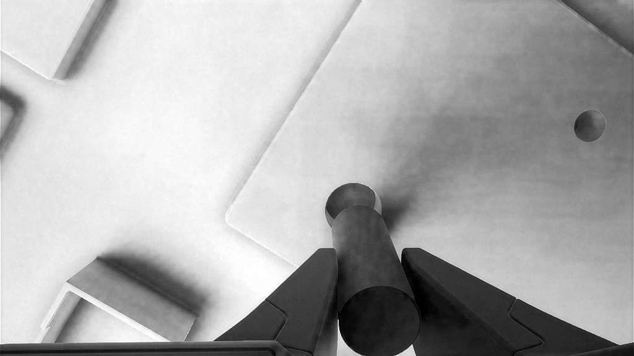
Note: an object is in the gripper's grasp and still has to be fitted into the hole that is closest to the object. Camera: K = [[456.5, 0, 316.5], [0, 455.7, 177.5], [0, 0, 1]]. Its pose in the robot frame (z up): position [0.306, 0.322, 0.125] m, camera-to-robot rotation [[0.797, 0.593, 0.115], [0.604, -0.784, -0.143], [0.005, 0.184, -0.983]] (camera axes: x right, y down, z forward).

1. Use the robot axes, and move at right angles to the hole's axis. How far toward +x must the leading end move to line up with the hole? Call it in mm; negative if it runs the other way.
-4.5
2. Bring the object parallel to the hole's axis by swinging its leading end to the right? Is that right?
no
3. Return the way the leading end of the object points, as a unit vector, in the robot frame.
[-0.04, 0.07, -1.00]
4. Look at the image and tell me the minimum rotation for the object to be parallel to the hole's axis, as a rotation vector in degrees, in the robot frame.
[-4, -2, 0]
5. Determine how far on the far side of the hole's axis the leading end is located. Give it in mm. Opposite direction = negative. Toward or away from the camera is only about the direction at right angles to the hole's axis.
5.8
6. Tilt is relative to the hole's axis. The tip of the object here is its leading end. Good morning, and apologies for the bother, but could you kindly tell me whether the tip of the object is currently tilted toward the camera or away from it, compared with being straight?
Toward
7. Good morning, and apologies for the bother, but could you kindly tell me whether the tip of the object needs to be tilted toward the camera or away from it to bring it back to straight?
Away
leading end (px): (358, 230)
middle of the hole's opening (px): (353, 210)
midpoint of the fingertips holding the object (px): (361, 269)
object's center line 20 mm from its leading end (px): (365, 259)
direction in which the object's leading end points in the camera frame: [0.00, -0.26, 0.97]
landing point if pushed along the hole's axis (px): (357, 228)
